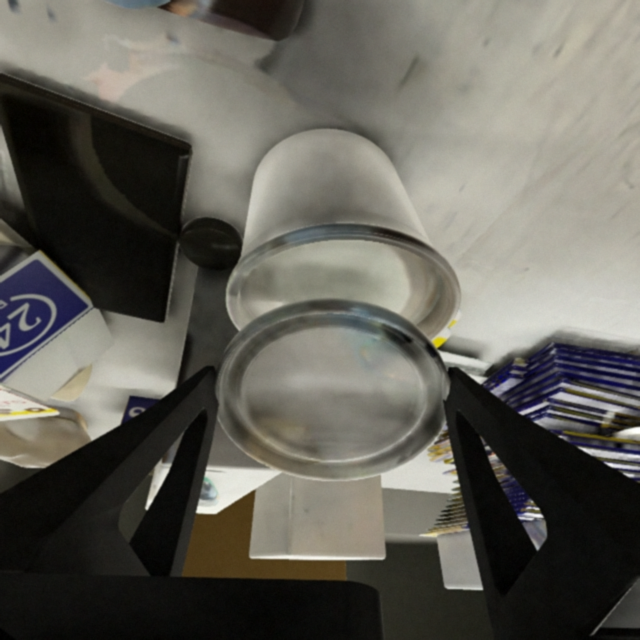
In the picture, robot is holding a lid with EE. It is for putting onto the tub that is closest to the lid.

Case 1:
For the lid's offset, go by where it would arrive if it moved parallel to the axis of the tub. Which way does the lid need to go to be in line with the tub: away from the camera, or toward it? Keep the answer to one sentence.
It needs to go toward the camera.
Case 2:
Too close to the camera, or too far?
Too far.
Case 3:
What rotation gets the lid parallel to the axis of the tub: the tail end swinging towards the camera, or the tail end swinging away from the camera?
away
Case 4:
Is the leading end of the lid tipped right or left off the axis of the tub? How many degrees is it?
0 deg
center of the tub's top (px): (341, 316)
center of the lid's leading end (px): (330, 394)
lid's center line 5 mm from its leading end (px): (330, 404)
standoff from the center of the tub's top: 30.1 mm
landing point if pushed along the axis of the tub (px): (330, 327)
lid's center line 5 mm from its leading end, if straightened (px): (330, 407)
